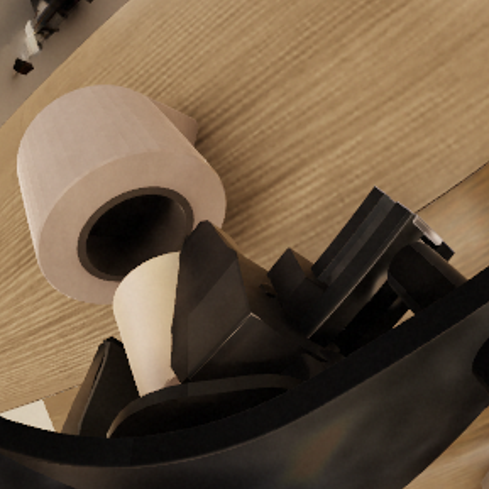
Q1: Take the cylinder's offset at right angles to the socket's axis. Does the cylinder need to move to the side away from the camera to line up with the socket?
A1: No

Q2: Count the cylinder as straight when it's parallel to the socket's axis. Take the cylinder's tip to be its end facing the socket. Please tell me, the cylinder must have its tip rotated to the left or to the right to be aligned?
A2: To the left.

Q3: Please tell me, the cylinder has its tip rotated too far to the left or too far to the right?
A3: Too far to the right.

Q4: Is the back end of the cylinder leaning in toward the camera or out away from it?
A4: toward

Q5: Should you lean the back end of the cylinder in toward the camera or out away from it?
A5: away
